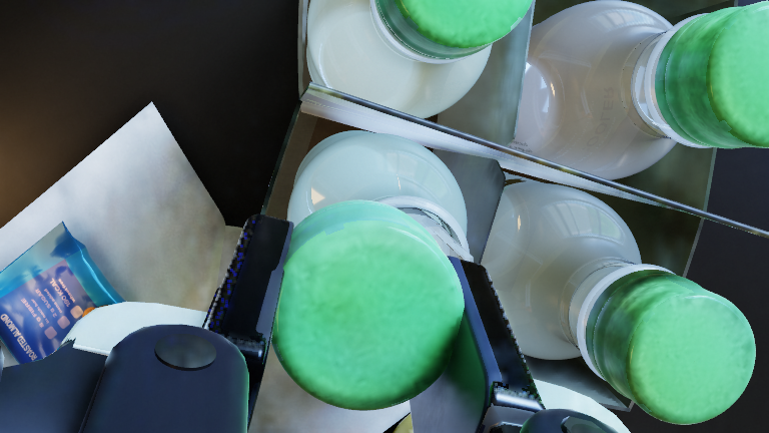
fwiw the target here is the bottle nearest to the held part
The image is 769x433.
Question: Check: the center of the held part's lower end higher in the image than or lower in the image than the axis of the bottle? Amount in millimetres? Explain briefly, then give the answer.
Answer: Leading end at (358, 285), bottle at (418, 283)
Gap along the axis ≈ 13.9 mm
Pushed straight on, it lands at (352, 266)
Its miss has a component of 19.0 px toward the top of the picture
Scale that way ≈ 5.76 px/mm
Offset = 19.0 / 5.76 = 3.3 mm
So: higher, 3.3 mm
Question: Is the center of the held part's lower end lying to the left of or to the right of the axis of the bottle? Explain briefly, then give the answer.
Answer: Leading end at (358, 285), bottle at (418, 283)
Gap along the axis ≈ 13.9 mm
Pushed straight on, it lands at (352, 266)
Its miss has a component of 66.1 px to the left
Scale that way ≈ 5.84 px/mm
Offset = 66.1 / 5.84 = 11.3 mm
So: left
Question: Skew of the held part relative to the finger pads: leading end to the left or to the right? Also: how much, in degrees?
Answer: 0°
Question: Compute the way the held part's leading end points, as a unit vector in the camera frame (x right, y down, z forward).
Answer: [-0.11, -0.14, 0.98]
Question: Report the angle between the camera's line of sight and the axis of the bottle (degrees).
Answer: 16°
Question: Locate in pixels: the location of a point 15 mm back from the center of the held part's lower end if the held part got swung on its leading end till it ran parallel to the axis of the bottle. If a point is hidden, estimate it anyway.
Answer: (367, 313)
